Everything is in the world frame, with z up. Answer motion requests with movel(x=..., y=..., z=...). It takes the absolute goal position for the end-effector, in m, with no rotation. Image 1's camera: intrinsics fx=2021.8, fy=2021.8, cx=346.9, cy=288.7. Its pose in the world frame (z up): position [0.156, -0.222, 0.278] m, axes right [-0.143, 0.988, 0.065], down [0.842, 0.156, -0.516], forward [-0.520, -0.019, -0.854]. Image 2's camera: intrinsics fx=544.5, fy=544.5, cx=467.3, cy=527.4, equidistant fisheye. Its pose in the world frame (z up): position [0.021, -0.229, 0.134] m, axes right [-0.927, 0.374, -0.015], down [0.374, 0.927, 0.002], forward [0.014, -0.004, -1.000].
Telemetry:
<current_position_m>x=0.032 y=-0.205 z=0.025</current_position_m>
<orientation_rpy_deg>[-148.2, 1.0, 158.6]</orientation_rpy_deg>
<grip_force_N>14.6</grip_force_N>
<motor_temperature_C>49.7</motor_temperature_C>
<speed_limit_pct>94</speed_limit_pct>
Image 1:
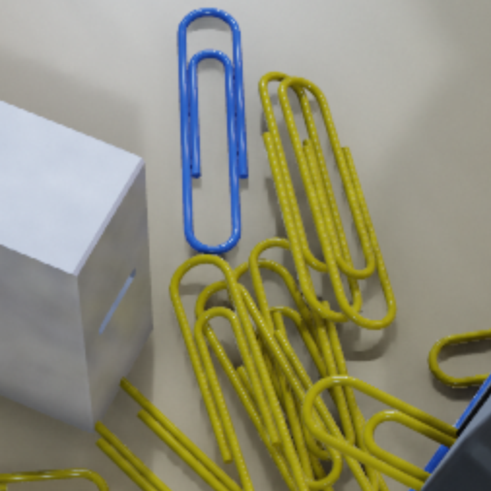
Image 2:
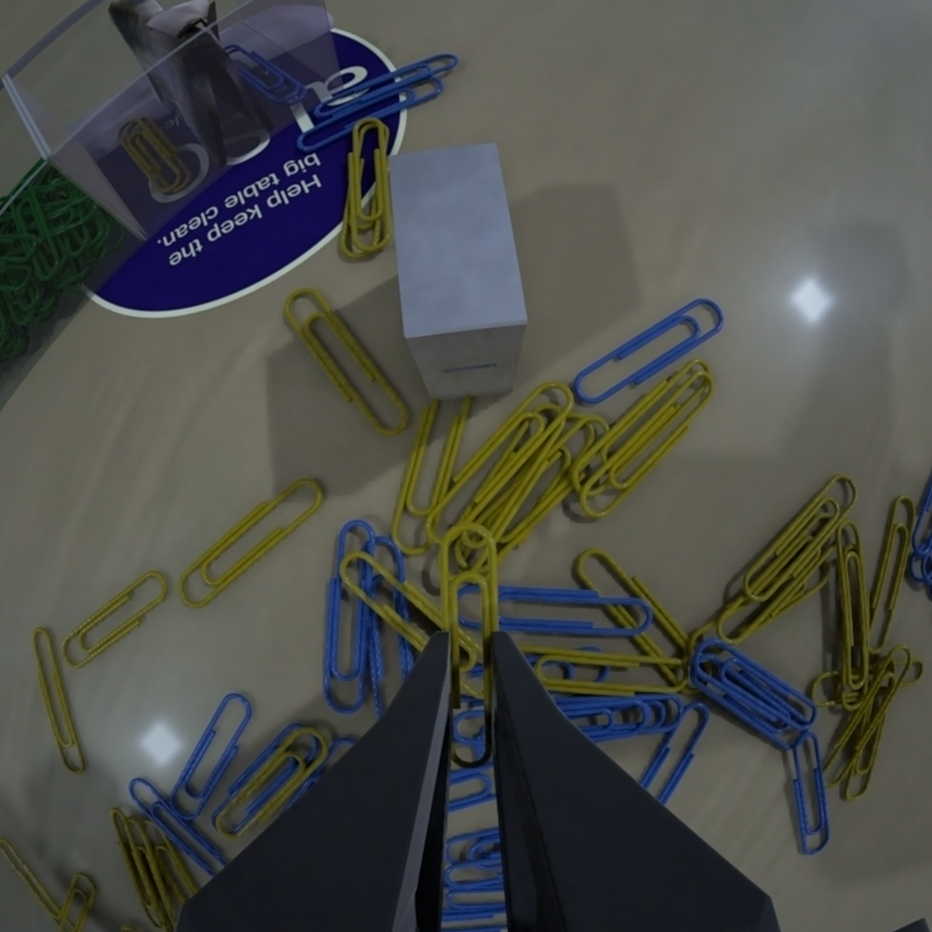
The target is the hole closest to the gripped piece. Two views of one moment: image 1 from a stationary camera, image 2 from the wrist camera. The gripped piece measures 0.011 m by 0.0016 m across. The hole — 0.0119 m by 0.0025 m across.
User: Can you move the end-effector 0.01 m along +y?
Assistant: movel(x=0.032, y=-0.195, z=0.025)

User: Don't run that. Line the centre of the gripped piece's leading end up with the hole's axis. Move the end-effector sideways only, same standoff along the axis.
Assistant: movel(x=0.028, y=-0.204, z=0.021)

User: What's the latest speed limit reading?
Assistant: 94%
